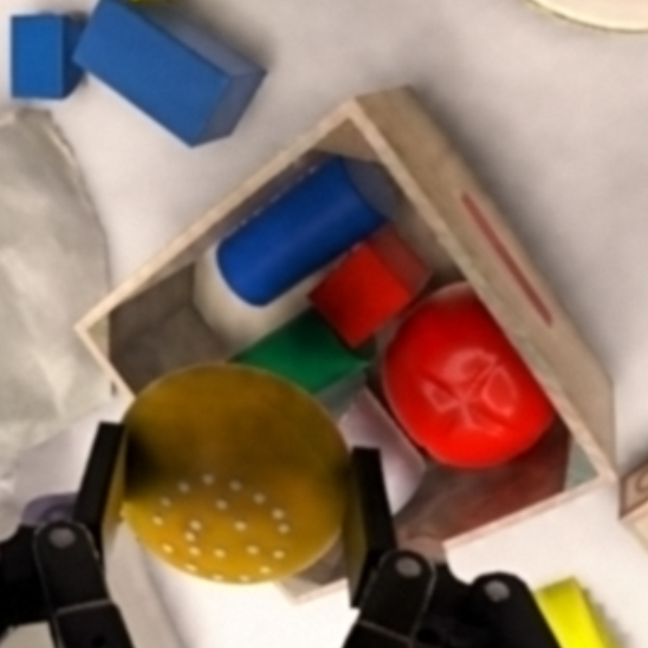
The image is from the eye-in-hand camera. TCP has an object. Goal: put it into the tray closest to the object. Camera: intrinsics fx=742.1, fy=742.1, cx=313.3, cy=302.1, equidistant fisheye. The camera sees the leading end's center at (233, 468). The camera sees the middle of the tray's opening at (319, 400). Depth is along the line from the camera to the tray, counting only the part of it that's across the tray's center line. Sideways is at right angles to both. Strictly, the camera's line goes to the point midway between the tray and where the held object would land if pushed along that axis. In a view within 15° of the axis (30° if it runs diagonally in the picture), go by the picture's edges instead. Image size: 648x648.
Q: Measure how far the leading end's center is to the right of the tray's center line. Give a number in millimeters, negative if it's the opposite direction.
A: -6.7
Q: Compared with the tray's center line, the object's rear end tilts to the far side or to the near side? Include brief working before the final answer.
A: Leading end at (233, 468)
20 mm back along its center line: (218, 511)
If it were straight, that would be at (198, 509)
The difference has a component of 8.5 px to the near side
At about 2.72 px/mm, that's 8.5 / 2.72 = 3.1 mm
Its rear end leans asin(3.1 / 20) = 9° that way, so its leading end points to the far side
Answer: Near side
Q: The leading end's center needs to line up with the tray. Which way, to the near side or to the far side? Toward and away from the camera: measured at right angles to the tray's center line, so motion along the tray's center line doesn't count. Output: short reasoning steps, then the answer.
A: Leading end at (233, 468), tray at (319, 400)
Gap along the axis ≈ 35.7 mm
Pushed straight in, it lands at (283, 409)
Its miss has a component of 29.5 px to the far side
Scale that way ≈ 2.65 px/mm
Offset = 29.5 / 2.65 = 11.1 mm
Answer: Near side
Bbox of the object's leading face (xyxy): [120, 360, 352, 560]
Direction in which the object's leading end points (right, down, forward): [0.10, -0.34, 0.94]
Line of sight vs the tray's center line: 34°
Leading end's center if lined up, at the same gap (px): (272, 460)
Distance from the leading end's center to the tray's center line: 13.0 mm
